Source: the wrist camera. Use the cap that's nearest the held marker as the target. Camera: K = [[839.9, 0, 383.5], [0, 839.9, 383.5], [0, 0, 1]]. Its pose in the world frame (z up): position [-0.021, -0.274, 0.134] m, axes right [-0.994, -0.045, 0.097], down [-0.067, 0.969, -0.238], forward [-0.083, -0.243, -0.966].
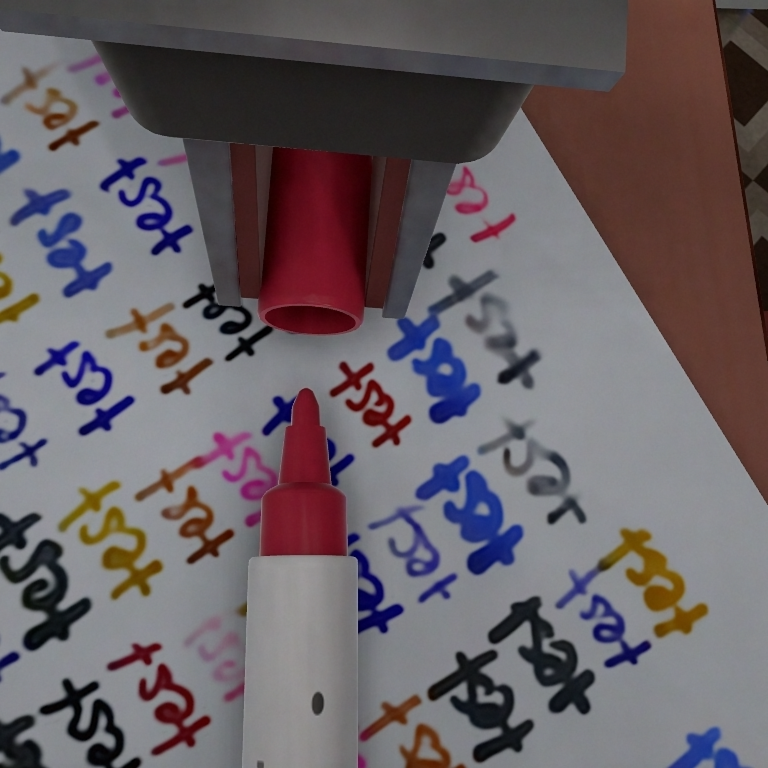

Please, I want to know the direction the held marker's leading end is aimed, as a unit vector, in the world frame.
[0.05, -1.00, 0.00]
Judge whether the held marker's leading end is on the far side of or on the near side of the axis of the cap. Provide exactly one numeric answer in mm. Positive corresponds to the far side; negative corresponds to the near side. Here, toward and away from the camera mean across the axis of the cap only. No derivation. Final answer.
8
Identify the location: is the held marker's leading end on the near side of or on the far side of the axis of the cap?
Far side
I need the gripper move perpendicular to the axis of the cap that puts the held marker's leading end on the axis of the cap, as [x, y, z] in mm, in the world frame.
[0.0, 0.1, 7.6]
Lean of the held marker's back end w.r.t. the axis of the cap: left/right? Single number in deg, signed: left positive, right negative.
-3
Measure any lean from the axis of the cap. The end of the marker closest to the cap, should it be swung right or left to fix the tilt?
It should be swung right.
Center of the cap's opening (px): (310, 320)
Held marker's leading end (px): (306, 386)
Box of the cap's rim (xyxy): [264, 305, 355, 334]
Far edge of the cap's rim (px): (309, 333)
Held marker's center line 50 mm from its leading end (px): (301, 720)
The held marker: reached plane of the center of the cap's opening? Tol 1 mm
No
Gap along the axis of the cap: 9 mm
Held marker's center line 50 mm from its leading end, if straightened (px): (283, 719)
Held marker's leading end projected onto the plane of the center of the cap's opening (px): (309, 334)
